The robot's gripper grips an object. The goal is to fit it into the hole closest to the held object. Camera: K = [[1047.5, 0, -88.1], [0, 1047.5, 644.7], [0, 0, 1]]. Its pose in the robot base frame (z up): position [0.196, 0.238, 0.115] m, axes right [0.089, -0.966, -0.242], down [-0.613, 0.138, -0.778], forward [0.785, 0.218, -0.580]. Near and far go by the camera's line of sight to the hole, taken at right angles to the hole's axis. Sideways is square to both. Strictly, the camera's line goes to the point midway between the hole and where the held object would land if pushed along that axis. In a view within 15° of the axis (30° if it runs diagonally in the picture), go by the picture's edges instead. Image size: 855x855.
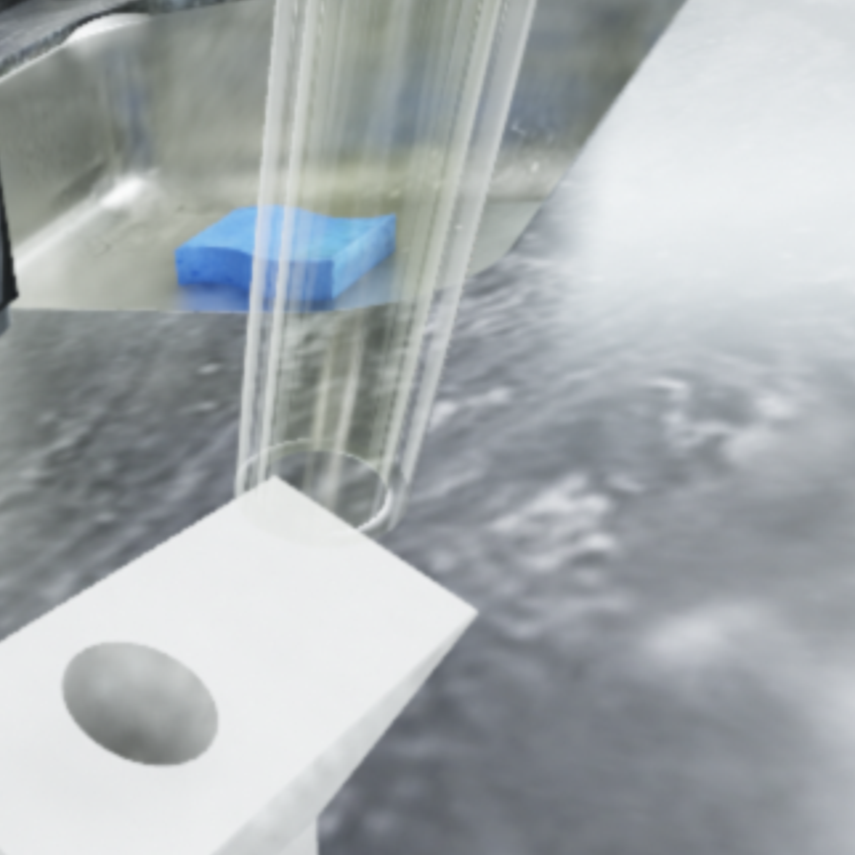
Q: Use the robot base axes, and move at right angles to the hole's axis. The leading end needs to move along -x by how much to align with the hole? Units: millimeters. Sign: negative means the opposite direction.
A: -1
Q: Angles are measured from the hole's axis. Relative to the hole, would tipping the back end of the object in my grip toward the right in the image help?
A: Yes
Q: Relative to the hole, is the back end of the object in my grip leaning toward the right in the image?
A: No
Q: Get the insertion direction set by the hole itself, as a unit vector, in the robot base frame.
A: [0.13, 0.41, -0.90]
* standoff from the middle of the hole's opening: 22 mm
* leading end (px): (319, 492)
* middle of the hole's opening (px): (140, 700)
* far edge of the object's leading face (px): (340, 442)
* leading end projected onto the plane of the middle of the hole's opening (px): (190, 719)
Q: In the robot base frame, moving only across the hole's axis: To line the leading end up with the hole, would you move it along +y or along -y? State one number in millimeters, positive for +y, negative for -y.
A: 4
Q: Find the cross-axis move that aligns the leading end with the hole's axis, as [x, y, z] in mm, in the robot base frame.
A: [1.0, 3.6, 1.7]
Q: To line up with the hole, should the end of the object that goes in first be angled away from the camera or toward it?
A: toward
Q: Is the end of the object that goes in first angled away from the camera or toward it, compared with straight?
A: away
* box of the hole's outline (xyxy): [62, 641, 218, 766]
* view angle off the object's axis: 49.5°
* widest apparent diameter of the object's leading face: 176 px
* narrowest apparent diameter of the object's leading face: 109 px
